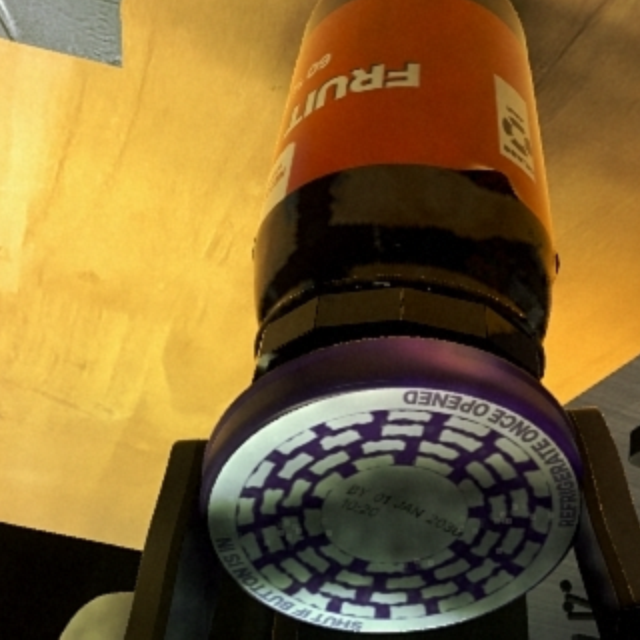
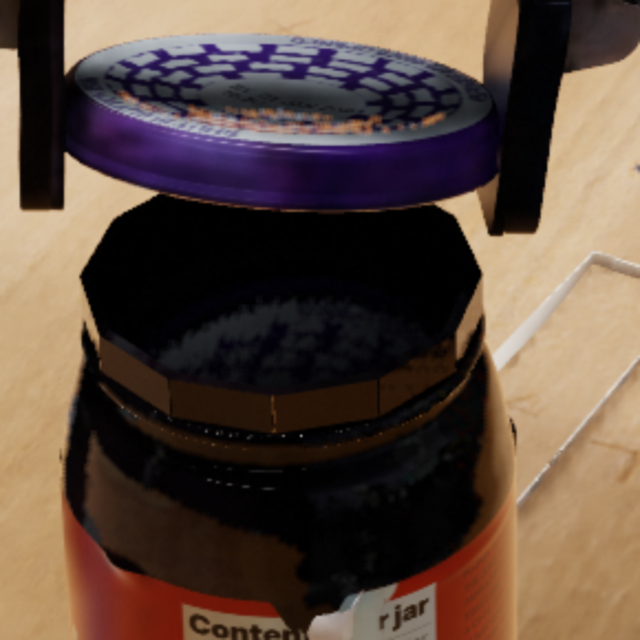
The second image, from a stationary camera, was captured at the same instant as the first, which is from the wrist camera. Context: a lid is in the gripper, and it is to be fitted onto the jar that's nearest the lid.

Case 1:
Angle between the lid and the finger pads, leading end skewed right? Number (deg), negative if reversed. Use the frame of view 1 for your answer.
-0.2
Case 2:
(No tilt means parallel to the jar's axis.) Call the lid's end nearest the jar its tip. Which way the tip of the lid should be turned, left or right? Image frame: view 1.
It should be turned to the right.
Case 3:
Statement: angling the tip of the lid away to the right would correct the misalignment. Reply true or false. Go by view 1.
true
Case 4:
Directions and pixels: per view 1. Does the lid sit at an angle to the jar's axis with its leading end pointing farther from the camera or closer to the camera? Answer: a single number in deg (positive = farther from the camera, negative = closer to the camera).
17.9
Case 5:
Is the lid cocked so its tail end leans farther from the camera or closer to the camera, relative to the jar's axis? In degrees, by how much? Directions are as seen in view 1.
closer, 17.9°
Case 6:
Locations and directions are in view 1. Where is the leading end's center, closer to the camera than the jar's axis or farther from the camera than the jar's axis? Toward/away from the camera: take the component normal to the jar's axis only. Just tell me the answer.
closer
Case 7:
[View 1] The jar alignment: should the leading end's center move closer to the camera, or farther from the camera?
farther
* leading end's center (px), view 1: (392, 481)
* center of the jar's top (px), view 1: (396, 405)
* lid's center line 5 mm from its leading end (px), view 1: (393, 505)
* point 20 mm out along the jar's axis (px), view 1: (391, 503)
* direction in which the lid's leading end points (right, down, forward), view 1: [-0.03, -0.51, 0.86]
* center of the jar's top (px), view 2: (281, 274)
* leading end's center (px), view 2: (278, 146)
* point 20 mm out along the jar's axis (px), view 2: (276, 163)
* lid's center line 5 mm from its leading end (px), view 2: (281, 114)
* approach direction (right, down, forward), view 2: [0.05, 0.80, 0.59]
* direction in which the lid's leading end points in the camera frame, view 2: [-0.06, 0.94, 0.33]
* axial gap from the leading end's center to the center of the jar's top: 1.9 cm
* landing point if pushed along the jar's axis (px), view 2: (282, 248)
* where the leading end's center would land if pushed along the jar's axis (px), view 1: (397, 389)
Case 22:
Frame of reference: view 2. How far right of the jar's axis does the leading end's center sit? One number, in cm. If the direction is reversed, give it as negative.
0.0
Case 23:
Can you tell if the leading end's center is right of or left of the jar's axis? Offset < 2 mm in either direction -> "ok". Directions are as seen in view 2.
ok
